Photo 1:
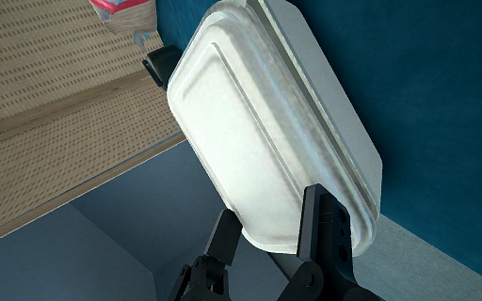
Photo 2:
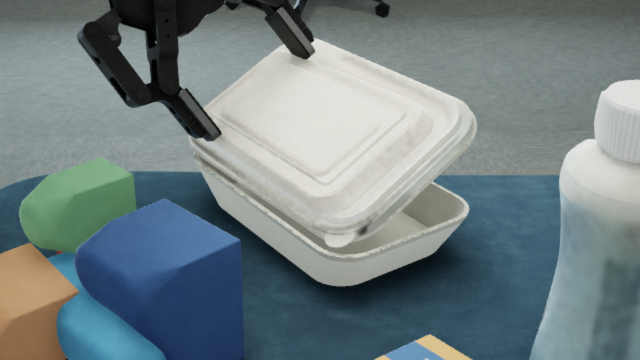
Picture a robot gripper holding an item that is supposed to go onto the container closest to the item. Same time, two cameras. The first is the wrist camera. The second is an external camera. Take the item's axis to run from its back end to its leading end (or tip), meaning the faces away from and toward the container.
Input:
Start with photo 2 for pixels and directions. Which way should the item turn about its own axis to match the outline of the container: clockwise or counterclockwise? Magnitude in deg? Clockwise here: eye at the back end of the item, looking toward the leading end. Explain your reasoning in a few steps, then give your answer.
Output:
Across its leading end, its midline runs from (251, 193) to (391, 73)
Matched to the container, that would run from (250, 193) to (392, 74)
So it's rolled about 1° counterclockwise
Final answer: 1 degree clockwise

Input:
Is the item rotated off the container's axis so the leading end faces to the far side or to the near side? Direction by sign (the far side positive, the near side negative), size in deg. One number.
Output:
18

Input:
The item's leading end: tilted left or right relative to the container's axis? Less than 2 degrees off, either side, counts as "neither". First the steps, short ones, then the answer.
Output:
Leading end at (323, 132)
20 mm back along its center line: (312, 109)
If it were straight, that would be at (323, 103)
The difference has a component of 11.0 px left
At about 1.57 px/mm, that's 11.0 / 1.57 = 7.0 mm
Its back end leans asin(7.0 / 20) = 20° that way, so its leading end points right
Final answer: Right

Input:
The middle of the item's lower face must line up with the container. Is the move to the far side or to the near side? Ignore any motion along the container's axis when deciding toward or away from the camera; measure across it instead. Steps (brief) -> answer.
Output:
Photo 2: leading end at (323, 132), container at (324, 178)
Photo 1: leading end at (249, 149), container at (273, 124)
Let g be the gap along the axis, d the offset away from photo 2's camera, and s the offset to the right in photo 2
s ≈ -0.9 mm
In photo 2 it looks 30.1 mm out along the axis: 0.89 g + 0.45 d = 30.1
In photo 1 it looks 8.1 mm across the axis (down is positive): 0.8 d - 0.59 s = 8.1
Solving: g = 29.0 mm, d = 9.5 mm
Final answer: Near side

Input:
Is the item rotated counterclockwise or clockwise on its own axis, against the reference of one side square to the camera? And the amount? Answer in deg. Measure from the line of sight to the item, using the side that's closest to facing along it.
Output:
23 degrees counterclockwise
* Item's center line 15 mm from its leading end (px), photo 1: (238, 156)
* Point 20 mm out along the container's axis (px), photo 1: (255, 135)
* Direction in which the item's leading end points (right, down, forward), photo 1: [0.62, -0.36, 0.70]
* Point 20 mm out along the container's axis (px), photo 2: (324, 150)
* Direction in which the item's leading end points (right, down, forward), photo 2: [0.35, 0.67, 0.66]
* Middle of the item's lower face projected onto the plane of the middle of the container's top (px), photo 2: (323, 172)
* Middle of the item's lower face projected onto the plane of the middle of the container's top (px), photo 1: (275, 133)
